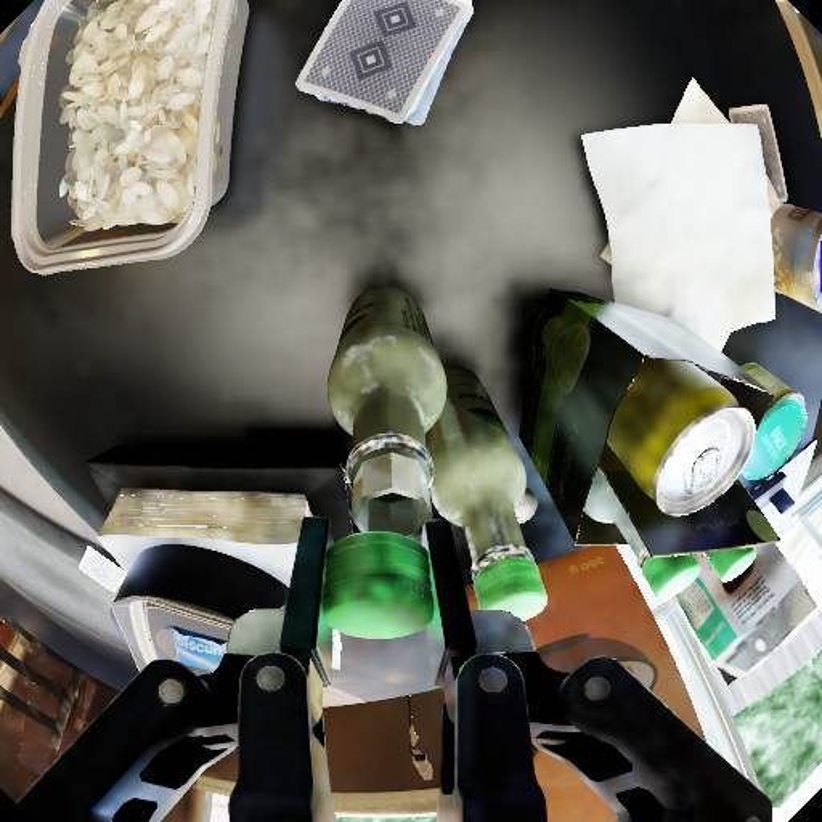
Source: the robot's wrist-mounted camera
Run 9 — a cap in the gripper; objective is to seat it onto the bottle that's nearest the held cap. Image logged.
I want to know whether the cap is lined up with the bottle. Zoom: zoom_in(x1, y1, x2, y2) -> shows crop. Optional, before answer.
zoom_in(260, 460, 470, 670)
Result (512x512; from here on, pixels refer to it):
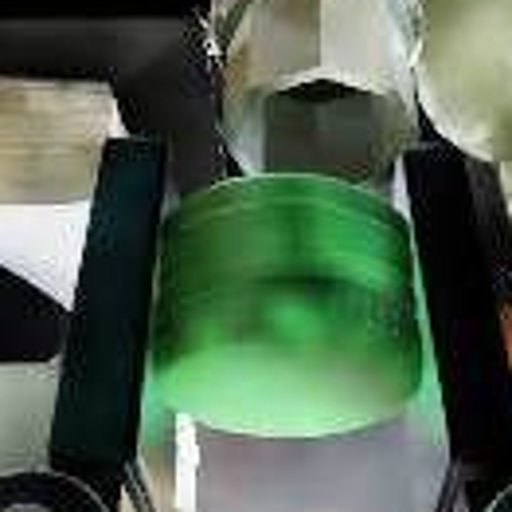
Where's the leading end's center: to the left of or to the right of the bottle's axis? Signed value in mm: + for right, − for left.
-4
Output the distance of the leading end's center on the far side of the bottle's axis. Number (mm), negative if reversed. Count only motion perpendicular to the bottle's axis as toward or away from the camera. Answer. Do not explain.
4
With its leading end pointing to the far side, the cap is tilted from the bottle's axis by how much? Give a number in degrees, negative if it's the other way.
-5
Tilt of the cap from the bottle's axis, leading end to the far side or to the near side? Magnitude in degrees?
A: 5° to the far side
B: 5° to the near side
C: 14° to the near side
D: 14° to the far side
B
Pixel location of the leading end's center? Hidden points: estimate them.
(285, 238)
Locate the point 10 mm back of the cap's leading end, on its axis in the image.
(286, 326)
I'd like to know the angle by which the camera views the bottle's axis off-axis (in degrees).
47°
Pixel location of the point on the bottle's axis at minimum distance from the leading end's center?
(325, 209)
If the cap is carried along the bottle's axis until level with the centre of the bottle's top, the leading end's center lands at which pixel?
(284, 168)
